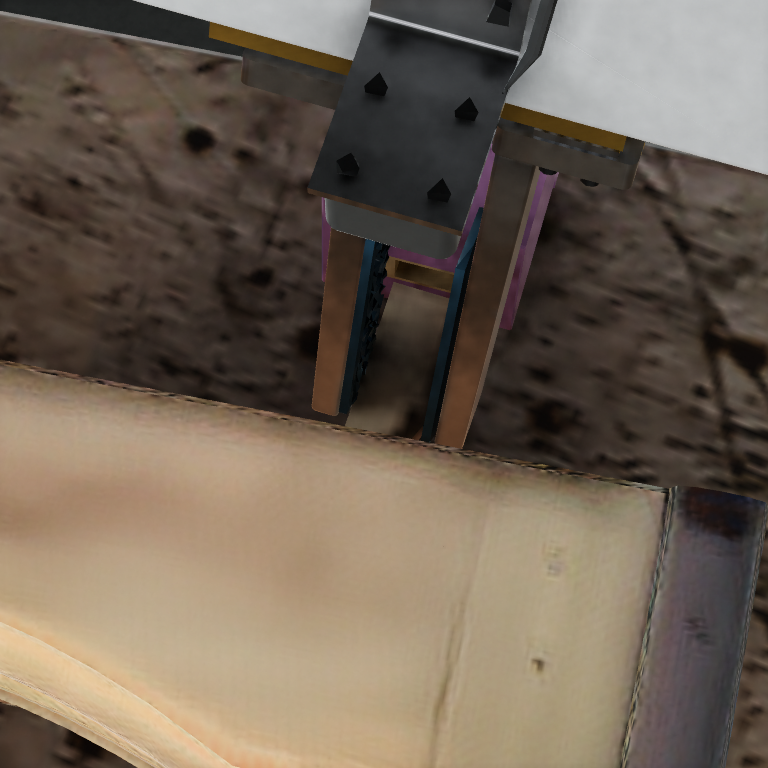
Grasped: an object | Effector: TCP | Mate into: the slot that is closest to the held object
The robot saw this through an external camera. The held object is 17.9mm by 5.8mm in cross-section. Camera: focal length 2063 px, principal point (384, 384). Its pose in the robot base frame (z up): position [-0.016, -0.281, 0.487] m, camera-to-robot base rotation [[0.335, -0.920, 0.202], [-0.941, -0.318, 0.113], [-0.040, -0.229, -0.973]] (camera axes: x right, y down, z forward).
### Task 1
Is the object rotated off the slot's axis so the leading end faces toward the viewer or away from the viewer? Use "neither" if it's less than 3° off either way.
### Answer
neither
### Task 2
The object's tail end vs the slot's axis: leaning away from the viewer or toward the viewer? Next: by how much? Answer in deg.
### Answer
0.1° toward
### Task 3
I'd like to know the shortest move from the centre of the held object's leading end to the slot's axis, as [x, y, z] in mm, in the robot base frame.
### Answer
[0.2, 0.0, 0.7]
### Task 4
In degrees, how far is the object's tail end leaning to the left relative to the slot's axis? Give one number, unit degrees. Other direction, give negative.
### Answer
1.2
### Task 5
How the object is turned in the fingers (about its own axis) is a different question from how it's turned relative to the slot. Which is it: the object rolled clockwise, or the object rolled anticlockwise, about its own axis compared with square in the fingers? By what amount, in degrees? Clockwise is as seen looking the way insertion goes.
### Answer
1.0° clockwise
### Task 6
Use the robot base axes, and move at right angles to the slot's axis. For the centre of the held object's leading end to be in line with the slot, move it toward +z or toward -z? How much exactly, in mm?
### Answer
1 mm +z
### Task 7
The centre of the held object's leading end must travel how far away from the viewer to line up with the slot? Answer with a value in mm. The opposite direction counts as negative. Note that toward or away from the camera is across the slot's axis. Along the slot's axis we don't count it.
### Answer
-1
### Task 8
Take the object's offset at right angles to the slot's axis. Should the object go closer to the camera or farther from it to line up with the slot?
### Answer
Closer
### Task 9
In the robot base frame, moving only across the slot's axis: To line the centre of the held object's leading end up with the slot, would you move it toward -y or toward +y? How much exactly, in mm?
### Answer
0 mm
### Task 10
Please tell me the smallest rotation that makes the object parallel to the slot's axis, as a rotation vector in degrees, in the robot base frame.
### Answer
[0, 0, 1]
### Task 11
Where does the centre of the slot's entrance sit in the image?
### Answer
(436, 278)
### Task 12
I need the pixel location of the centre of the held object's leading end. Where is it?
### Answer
(430, 299)
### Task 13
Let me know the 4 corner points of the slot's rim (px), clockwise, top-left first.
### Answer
(395, 259), (479, 281), (477, 297), (394, 276)
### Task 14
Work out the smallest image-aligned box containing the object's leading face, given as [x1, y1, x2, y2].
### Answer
[392, 281, 469, 316]
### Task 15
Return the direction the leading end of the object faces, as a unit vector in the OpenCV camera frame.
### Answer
[0.29, -0.85, 0.44]
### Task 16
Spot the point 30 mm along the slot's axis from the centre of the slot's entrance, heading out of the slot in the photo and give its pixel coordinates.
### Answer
(401, 391)
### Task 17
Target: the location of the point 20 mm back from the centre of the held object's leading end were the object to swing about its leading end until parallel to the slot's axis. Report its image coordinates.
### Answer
(407, 374)
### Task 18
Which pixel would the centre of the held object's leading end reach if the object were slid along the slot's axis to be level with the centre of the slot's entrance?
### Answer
(436, 280)
